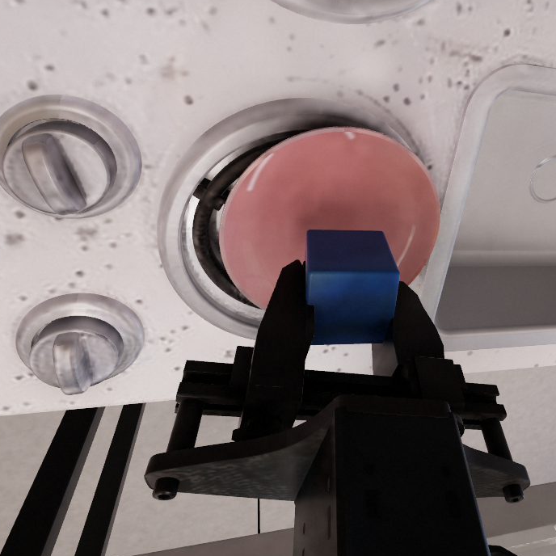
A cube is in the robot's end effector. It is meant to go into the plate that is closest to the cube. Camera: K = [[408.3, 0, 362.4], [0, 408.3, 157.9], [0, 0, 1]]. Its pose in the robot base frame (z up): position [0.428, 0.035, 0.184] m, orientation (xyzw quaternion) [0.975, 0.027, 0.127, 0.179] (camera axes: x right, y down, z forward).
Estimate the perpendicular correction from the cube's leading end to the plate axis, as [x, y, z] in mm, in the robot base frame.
[0.9, 1.1, 0.0]
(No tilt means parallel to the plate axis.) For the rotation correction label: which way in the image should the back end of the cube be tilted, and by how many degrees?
Right, 4.4°
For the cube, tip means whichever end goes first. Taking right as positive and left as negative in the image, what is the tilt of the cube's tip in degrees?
4.4°
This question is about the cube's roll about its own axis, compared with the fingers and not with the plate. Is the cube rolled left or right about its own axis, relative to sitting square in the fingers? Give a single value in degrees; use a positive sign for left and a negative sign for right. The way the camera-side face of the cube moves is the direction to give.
8.6
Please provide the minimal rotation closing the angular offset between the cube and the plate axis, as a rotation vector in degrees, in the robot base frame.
[3, 6, 0]
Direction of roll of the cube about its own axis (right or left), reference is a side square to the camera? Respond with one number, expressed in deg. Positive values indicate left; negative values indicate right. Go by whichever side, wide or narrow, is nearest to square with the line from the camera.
-13.6
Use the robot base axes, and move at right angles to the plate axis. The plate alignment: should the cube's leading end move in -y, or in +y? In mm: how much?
1 mm +y
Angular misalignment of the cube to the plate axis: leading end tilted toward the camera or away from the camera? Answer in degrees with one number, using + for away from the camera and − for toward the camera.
4.5
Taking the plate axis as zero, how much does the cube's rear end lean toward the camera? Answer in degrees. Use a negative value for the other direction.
4.5
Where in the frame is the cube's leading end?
[342, 261]
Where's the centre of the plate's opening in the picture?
[336, 234]
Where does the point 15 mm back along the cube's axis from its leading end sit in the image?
[346, 284]
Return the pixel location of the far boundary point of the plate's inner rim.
[362, 311]
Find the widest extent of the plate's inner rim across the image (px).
214
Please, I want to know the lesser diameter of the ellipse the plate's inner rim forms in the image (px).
180
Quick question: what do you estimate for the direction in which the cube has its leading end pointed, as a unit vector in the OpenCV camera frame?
[-0.14, -0.31, 0.94]
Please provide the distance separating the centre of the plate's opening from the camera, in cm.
18.4 cm
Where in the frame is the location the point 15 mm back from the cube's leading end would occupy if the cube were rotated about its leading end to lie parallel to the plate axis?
[350, 285]
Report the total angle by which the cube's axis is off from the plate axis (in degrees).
6.3
